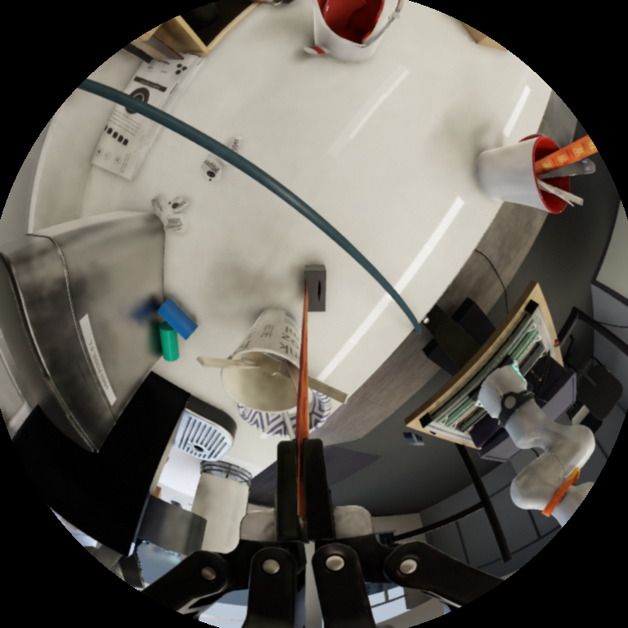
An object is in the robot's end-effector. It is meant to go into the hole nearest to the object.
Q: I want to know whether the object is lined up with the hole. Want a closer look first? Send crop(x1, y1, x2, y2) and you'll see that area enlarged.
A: crop(270, 250, 370, 350)
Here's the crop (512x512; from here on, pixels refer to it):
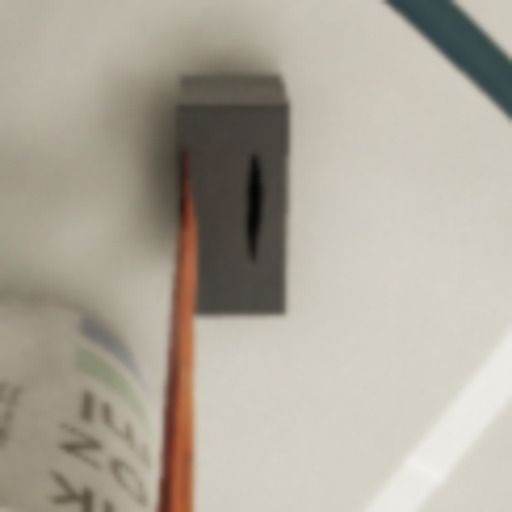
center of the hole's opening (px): (255, 210)
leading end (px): (187, 204)
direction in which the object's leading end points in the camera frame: [-0.02, -0.42, 0.91]
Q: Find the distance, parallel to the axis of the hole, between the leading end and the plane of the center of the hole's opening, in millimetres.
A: Unclear at this size: probably 0 to 22 mm. A closer look would settle it.
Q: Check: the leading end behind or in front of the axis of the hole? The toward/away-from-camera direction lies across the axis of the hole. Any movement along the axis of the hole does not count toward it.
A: in front
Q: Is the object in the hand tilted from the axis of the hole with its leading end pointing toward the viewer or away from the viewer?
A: away
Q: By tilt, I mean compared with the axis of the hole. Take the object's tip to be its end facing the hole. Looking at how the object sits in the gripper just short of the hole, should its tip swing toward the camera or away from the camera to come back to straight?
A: Its tip should swing 2° toward the camera.
